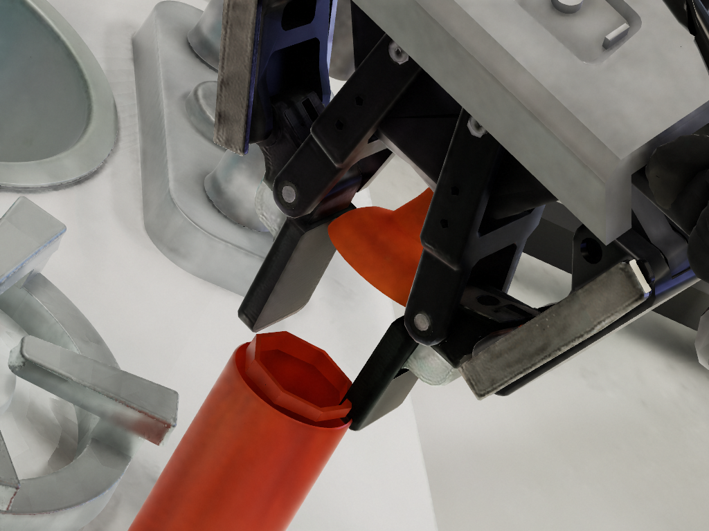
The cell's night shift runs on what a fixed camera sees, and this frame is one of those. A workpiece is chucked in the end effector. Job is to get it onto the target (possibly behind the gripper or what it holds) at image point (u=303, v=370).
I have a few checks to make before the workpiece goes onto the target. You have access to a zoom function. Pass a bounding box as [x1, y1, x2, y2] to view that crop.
[230, 180, 500, 450]
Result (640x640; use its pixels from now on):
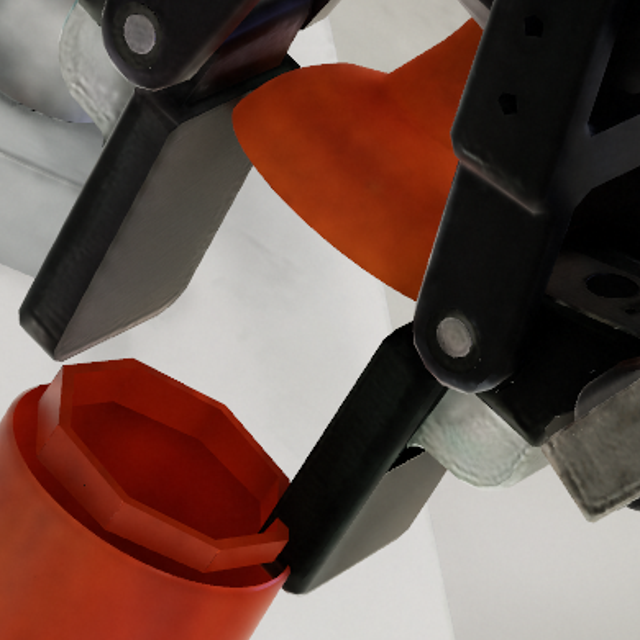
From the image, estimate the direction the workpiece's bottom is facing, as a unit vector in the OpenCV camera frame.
[-0.61, 0.73, 0.30]
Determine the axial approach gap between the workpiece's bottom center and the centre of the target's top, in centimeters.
2.7
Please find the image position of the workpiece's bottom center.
(363, 214)
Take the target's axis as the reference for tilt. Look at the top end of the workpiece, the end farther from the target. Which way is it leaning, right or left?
Right
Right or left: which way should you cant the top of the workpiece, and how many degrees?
Left, 4 degrees
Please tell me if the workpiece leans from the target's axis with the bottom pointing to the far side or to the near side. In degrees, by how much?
9° to the near side
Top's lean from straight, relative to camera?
9° away from the camera.
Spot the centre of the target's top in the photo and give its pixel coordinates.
(175, 452)
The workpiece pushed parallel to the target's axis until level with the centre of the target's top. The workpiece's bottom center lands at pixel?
(233, 398)
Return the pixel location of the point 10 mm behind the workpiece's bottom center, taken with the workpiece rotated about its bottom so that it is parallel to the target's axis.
(413, 143)
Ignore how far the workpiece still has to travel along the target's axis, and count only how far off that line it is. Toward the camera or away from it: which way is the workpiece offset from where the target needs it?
Away
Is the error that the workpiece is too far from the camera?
Yes
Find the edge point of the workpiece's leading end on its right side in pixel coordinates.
(494, 321)
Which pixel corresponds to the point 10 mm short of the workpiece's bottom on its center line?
(422, 144)
